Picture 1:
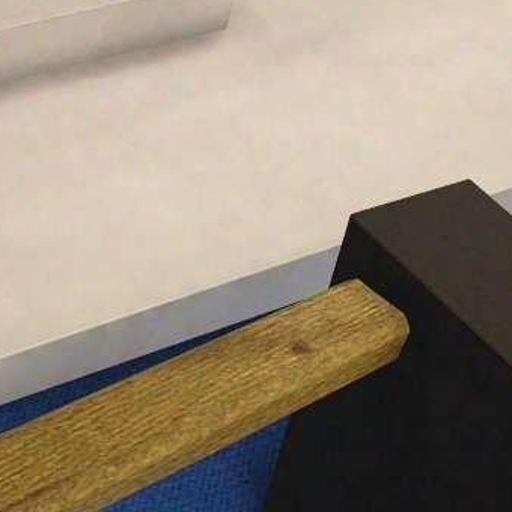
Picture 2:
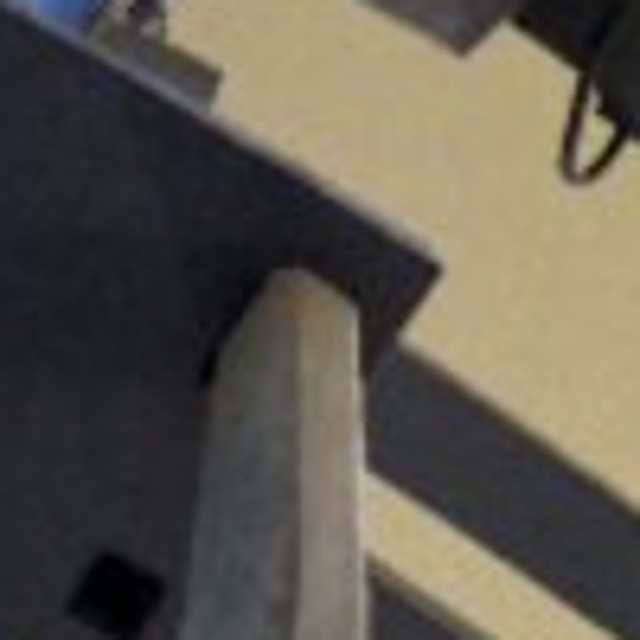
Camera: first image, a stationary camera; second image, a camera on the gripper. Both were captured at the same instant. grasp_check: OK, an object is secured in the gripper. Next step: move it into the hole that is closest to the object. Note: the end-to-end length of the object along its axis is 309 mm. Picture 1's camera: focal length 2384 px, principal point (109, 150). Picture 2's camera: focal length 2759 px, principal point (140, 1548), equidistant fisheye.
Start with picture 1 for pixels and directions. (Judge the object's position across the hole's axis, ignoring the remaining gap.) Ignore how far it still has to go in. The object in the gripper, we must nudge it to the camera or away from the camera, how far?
To the camera, 2.3 mm.
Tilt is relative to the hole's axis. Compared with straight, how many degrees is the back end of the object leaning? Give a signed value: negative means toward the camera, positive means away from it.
-8°
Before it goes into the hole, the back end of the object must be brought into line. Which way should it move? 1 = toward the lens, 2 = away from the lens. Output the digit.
2
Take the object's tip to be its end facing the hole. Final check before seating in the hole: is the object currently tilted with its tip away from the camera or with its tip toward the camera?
It is tilted with its tip 8° away from the camera.
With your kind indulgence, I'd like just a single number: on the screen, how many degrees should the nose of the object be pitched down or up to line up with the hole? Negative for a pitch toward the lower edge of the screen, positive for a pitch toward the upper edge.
-5°
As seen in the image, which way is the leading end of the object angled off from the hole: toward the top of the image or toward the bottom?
top
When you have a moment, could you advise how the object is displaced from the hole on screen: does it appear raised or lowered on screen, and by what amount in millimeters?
Raised, 2.6 mm
